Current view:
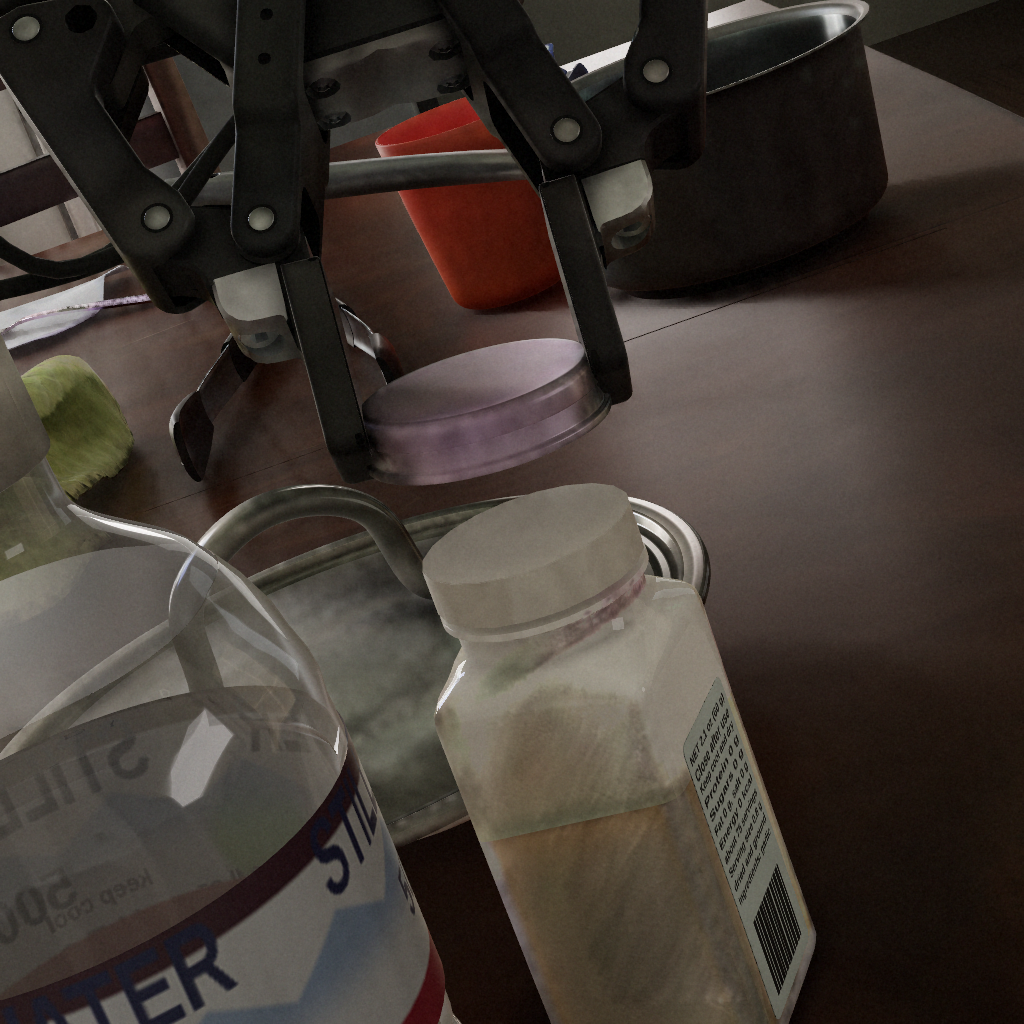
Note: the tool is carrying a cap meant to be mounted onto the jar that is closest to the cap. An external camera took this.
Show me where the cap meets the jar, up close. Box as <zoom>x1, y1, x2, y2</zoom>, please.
<zoom>320, 300, 790, 770</zoom>
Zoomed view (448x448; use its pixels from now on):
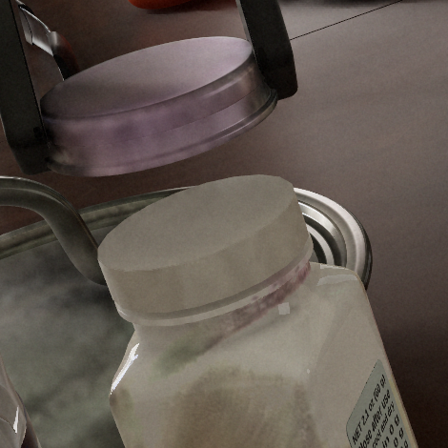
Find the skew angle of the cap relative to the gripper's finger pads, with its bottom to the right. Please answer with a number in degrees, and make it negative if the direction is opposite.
1
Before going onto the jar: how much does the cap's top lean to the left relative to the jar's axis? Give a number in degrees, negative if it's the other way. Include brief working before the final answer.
Bottom at [161, 130]
10 mm back along its center line: [146, 80]
If it were straight, that would be at [143, 81]
The difference has a component of 2.9 px to the right
At about 5.47 px/mm, that's 2.9 / 5.47 = 0.5 mm
Its top leans asin(0.5 / 10) = 3° that way, so its bottom points to the left
Answer: -3
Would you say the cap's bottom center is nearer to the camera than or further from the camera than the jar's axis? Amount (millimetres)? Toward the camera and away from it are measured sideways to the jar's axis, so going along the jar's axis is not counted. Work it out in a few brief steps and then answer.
Bottom at [161, 130], jar at [195, 220]
Gap along the axis ≈ 17.4 mm
Pushed straight on, it lands at [191, 213]
Its miss has a component of 7.8 px further from the camera
Scale that way ≈ 1.79 px/mm
Offset = 7.8 / 1.79 = 4.4 mm
Answer: 4.4 mm further
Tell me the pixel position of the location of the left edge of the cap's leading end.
[45, 165]
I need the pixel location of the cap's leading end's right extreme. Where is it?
[277, 95]
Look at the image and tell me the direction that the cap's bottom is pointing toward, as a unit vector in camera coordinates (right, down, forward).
[0.27, 0.91, 0.32]
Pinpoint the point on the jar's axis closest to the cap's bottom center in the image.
[164, 136]
